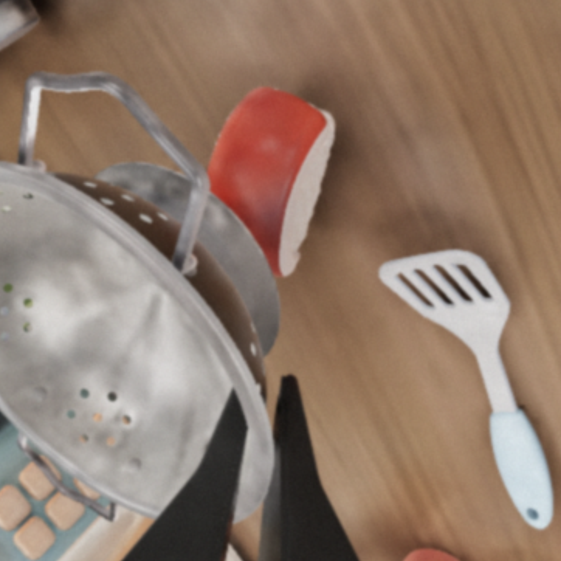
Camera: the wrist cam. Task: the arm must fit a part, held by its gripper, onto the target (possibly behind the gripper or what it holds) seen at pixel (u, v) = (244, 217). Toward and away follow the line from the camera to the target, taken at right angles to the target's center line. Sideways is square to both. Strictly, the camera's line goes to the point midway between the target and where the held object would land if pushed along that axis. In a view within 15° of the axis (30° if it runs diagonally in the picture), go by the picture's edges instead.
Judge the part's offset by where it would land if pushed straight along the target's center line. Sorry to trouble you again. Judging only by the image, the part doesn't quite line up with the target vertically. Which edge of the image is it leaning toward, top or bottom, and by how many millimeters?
Top, 2 mm
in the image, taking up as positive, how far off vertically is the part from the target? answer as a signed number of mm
+2 mm
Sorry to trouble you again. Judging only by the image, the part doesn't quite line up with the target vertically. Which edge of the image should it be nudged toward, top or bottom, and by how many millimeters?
Bottom, 2 mm
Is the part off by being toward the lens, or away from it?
Toward the lens, 5 mm.
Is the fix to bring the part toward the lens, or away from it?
Away from the lens, 5 mm.
